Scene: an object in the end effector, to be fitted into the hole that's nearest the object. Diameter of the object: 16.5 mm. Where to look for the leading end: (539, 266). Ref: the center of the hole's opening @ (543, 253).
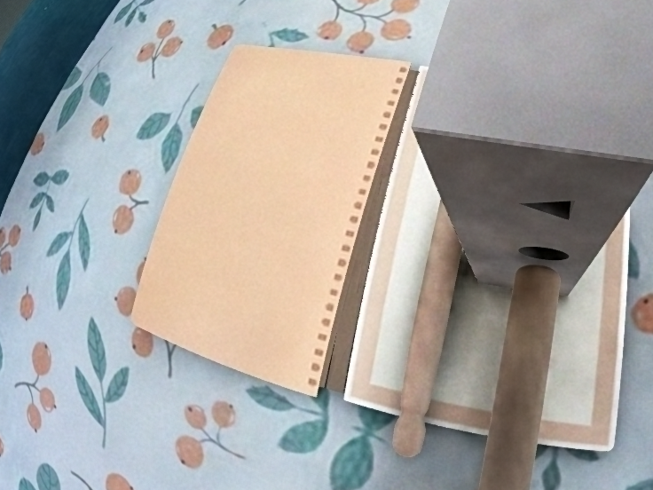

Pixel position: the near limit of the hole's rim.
(544, 247)
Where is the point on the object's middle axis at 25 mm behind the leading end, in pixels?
(529, 333)
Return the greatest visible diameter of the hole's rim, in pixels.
51
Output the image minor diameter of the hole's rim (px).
12
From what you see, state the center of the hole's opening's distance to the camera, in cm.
16.6 cm
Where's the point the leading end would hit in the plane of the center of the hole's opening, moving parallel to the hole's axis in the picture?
(540, 259)
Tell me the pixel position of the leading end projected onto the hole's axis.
(542, 261)
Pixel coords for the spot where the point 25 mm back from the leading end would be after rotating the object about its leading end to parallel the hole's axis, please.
(529, 334)
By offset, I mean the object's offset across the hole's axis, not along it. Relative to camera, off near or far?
Far
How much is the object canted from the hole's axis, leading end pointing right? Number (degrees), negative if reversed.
0
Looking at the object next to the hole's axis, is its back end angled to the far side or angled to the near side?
Near side
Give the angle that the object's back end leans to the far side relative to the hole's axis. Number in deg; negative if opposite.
-5
